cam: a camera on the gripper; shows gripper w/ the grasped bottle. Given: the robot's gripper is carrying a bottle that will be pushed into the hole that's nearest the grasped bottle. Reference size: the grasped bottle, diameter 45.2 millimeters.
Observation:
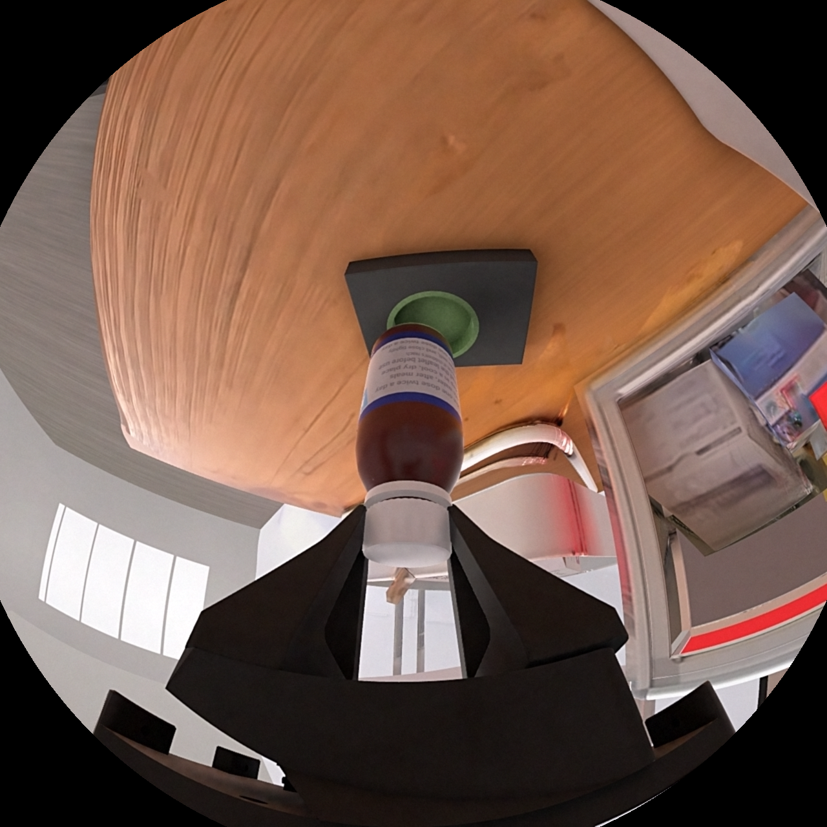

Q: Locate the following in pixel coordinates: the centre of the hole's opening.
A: (432, 329)
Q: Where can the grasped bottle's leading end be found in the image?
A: (412, 354)
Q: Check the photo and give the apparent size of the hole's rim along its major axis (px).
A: 81 px
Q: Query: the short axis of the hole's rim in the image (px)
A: 62 px
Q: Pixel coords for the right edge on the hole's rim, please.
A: (473, 330)
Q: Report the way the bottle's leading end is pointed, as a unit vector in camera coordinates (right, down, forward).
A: [0.01, -0.72, 0.69]
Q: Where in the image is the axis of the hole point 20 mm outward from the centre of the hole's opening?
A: (433, 352)
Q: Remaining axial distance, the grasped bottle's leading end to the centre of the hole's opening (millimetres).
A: 18 mm
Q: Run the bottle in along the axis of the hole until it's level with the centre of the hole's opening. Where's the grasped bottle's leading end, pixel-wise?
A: (413, 333)
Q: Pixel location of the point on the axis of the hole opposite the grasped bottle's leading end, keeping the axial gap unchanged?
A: (433, 350)
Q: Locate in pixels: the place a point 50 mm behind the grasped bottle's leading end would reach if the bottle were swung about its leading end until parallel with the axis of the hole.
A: (409, 429)
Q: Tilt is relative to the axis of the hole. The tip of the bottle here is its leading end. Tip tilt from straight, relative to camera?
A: 8° away from the camera.
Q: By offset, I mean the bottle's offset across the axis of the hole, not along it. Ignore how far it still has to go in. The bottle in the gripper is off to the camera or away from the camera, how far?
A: Away from the camera, 3 mm.
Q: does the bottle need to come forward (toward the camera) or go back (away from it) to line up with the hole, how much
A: forward, 3 mm
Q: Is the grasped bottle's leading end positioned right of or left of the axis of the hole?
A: left
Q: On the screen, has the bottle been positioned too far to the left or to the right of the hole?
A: It has been positioned too far to the left.
